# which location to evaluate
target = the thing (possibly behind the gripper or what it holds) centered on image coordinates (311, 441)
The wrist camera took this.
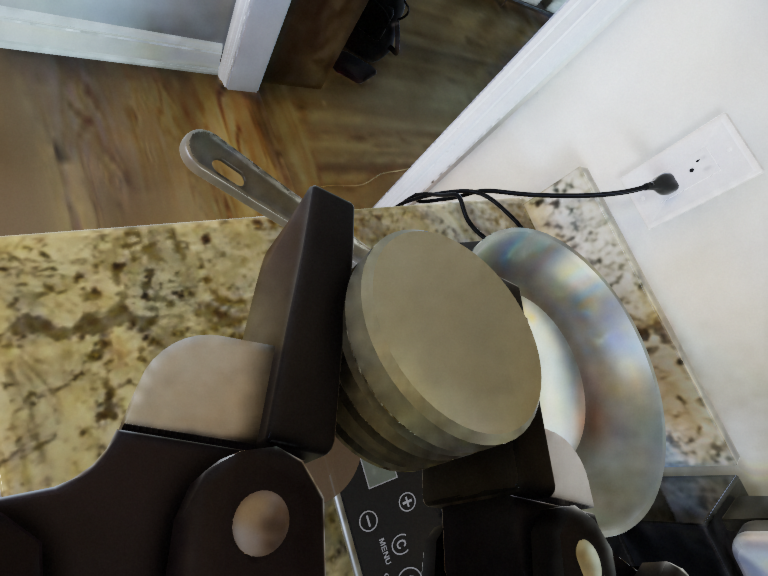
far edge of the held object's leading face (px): (453, 353)
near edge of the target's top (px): (253, 461)
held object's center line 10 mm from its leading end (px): (431, 342)
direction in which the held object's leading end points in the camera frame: [-0.56, 0.49, 0.67]
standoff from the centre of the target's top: 34.5 mm
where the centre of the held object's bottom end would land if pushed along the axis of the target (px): (311, 401)
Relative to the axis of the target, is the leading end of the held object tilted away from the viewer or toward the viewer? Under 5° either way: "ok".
toward
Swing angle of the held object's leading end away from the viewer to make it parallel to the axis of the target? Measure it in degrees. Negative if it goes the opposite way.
7
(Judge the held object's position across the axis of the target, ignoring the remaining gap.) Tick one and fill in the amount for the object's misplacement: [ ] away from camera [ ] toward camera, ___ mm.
Away from camera, 2.2 mm
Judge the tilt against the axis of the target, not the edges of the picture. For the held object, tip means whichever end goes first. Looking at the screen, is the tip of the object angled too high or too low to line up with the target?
Too low
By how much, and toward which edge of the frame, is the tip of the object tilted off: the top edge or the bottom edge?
7° toward the bottom edge
